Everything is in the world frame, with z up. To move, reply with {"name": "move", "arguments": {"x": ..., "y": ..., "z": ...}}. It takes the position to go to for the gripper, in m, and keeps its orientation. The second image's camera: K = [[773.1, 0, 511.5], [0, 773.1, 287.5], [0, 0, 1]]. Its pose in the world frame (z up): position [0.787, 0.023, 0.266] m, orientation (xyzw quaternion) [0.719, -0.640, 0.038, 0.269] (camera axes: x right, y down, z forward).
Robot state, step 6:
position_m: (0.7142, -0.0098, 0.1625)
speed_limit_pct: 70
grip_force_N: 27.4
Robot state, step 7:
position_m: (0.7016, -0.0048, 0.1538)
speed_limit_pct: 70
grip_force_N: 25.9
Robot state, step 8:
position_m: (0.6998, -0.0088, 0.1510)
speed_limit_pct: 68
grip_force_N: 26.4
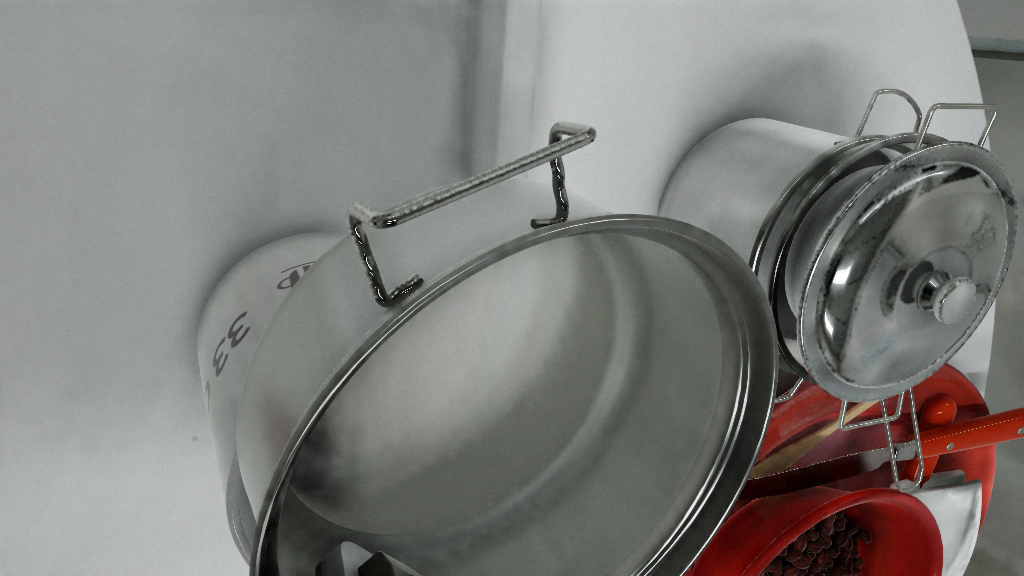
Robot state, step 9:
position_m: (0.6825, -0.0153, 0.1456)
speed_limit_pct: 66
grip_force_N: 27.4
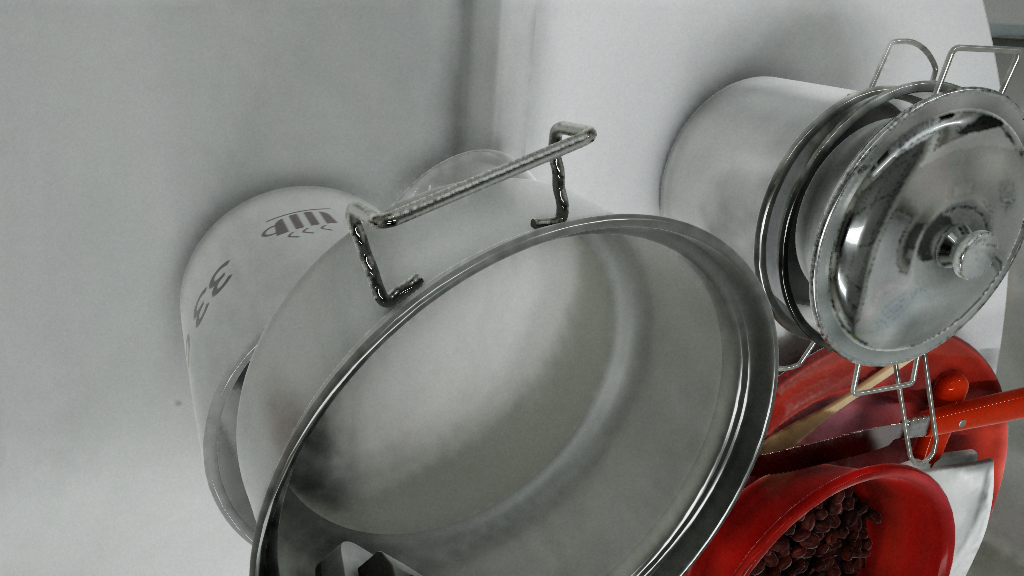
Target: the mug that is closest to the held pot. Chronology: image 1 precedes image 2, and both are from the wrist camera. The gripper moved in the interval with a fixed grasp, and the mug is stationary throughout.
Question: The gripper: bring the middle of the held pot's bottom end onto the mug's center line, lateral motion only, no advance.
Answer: {"name": "move", "arguments": {"x": 0.6523, "y": -0.0105, "z": 0.1456}}

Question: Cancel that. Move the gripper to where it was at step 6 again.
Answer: {"name": "move", "arguments": {"x": 0.7142, "y": -0.0098, "z": 0.1625}}
